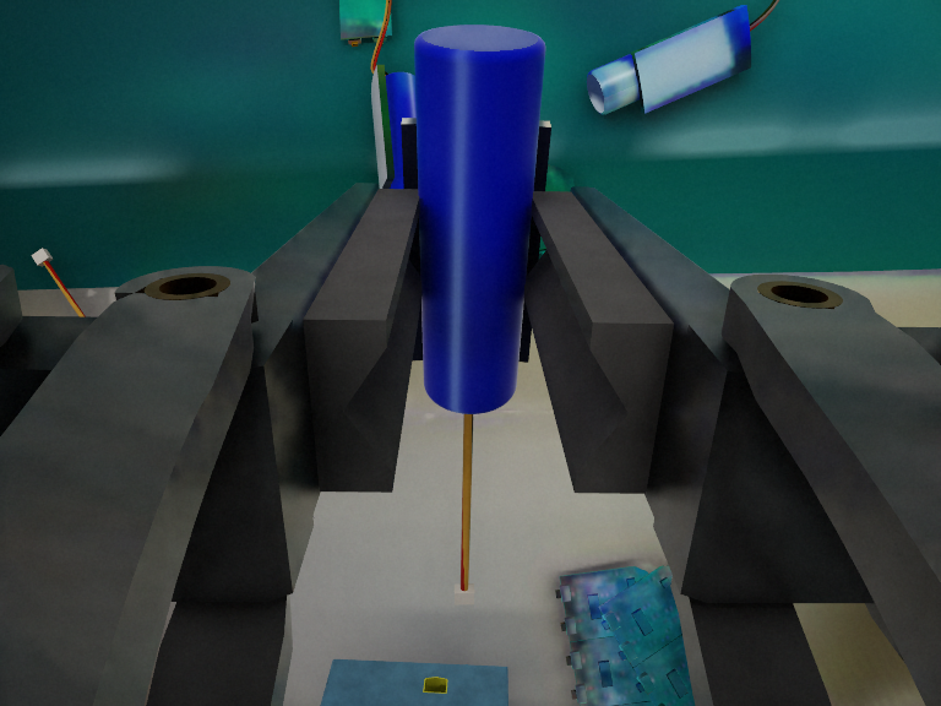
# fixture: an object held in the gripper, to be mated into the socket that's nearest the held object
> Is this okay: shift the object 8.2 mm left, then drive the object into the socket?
Not yet. Swing the object's back end 13° away from the camera, pivoting on its leading end. Turn it 5° clockwise, as seen from its back end. Then make that move, and push it straight in.
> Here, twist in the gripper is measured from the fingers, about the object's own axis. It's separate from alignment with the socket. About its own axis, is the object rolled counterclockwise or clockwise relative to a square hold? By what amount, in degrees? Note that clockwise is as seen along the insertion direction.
Counterclockwise, 2°
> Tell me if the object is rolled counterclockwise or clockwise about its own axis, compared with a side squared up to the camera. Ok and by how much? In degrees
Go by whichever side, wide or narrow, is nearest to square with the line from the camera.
Counterclockwise, 3°
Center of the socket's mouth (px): [435, 684]
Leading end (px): [464, 599]
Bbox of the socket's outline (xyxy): [424, 677, 446, 692]
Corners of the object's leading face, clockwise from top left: [454, 594], [473, 593], [474, 605], [454, 605]
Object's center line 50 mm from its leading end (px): [467, 479]
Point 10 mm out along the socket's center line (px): [435, 661]
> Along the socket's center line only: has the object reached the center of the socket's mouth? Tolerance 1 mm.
No
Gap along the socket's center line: 34.4 mm
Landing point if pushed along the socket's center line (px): [462, 685]
